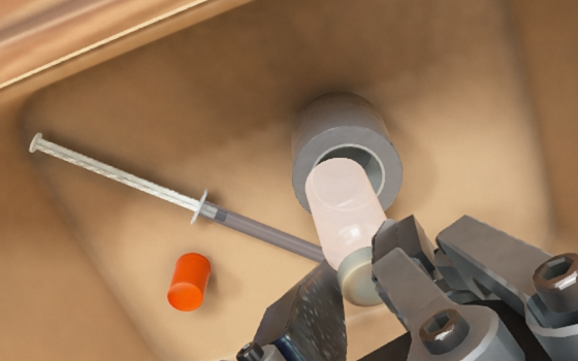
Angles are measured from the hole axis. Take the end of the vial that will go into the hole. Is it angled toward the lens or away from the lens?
Toward the lens

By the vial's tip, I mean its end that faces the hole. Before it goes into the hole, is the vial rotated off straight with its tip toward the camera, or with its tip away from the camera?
It's rotated with its tip toward the camera.

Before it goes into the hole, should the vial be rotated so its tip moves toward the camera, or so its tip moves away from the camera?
It should be rotated so its tip moves away from the camera.

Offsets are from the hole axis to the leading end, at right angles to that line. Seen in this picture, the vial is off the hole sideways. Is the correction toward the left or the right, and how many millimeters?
Toward the right, 5 mm

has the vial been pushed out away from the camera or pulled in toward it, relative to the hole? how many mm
pulled in toward the camera, 2 mm

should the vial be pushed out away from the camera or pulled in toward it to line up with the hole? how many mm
pushed out away from the camera, 2 mm

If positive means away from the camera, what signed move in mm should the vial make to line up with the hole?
+2 mm

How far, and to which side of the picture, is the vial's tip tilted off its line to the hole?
7° to the left

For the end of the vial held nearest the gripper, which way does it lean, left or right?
right

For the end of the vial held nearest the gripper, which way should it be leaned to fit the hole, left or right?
left
